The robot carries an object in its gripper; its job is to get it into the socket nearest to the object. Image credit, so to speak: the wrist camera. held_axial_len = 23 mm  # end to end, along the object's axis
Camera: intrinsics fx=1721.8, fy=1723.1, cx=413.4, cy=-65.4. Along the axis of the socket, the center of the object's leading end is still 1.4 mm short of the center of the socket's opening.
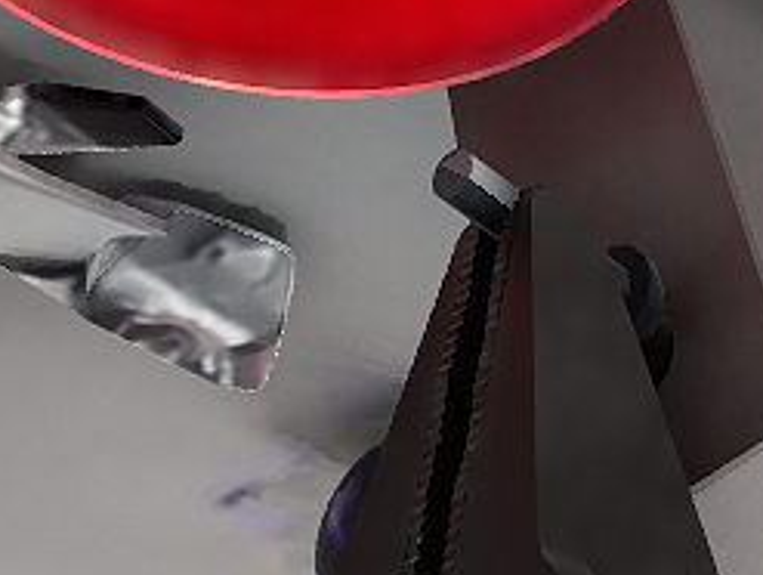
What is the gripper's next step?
Tilt the object's back end 4° down in the image, pivoting on its leading end. Move the object 3.1 mm down in the image. Then slide it straight in.

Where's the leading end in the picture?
(642, 312)

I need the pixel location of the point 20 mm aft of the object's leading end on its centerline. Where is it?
(466, 182)

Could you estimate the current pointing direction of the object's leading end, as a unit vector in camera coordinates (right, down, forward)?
[0.68, 0.56, 0.48]

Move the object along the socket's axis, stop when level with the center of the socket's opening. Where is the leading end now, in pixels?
(654, 320)

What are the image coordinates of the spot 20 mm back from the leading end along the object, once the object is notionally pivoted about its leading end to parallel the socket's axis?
(454, 199)

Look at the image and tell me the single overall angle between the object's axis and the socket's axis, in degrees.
4°
